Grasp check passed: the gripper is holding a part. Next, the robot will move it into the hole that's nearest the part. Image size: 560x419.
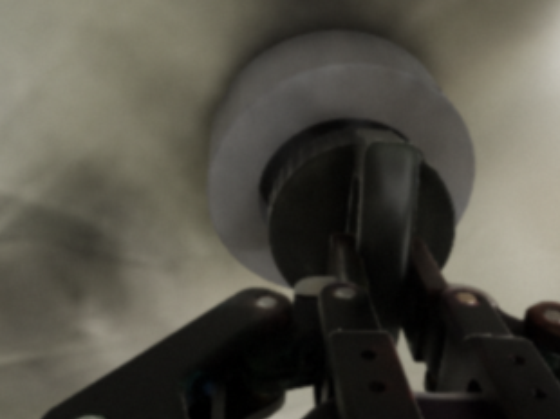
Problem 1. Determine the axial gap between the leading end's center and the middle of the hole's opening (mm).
13
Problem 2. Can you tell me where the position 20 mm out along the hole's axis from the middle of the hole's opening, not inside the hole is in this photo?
[350, 224]
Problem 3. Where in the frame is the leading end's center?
[355, 213]
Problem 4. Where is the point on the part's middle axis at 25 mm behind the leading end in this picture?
[363, 239]
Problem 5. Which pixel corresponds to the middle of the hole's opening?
[342, 196]
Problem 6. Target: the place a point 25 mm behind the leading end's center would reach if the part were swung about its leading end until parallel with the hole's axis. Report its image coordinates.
[367, 253]
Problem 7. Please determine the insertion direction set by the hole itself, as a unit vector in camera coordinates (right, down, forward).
[-0.09, -0.60, 0.79]
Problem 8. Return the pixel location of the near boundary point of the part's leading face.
[332, 130]
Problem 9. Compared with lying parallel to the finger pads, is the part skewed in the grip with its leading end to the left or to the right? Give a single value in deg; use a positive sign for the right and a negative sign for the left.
0
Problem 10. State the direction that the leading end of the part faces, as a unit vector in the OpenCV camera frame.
[-0.02, -0.40, 0.91]
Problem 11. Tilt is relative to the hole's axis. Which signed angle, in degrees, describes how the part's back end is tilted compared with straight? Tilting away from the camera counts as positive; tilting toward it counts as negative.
-14°
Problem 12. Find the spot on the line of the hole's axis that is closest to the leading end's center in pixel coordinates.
[347, 214]
